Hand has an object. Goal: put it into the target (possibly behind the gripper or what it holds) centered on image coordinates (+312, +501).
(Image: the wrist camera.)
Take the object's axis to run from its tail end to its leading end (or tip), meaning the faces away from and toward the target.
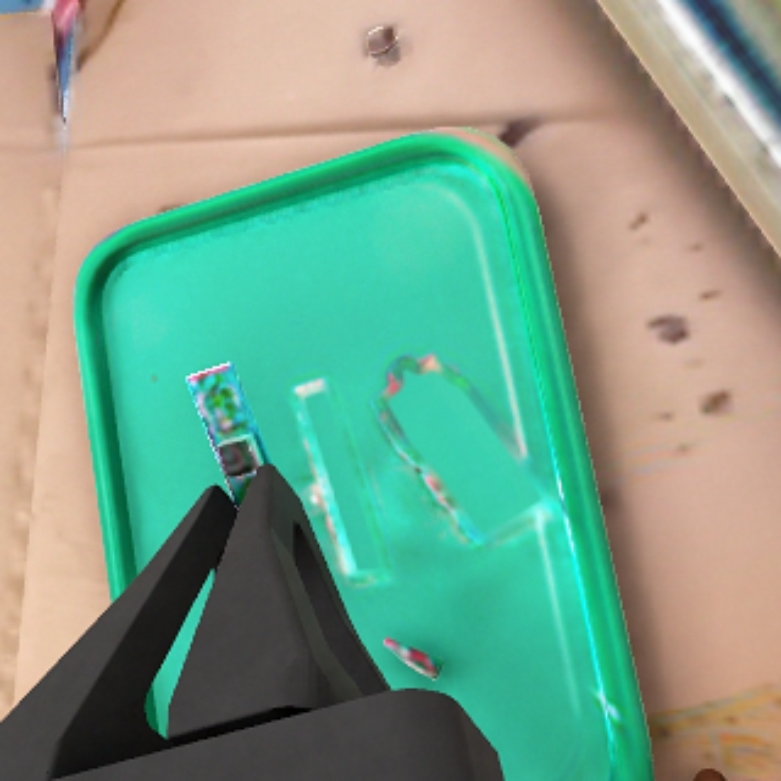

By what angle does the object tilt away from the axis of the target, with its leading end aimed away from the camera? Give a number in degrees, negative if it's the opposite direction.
1
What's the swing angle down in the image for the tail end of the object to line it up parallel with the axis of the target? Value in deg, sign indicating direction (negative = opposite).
-16
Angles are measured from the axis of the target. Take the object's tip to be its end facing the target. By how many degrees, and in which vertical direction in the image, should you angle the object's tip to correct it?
16° down
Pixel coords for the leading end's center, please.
(254,482)
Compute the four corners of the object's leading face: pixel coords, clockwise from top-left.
(187,376), (233,360), (320,586), (274,597)
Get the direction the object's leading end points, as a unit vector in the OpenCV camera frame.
[0.27, -0.22, 0.94]
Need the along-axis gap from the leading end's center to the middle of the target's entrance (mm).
41.2
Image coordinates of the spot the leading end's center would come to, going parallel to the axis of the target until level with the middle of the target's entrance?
(307,471)
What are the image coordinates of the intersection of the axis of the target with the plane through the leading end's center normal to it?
(261,520)
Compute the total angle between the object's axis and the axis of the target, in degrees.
16
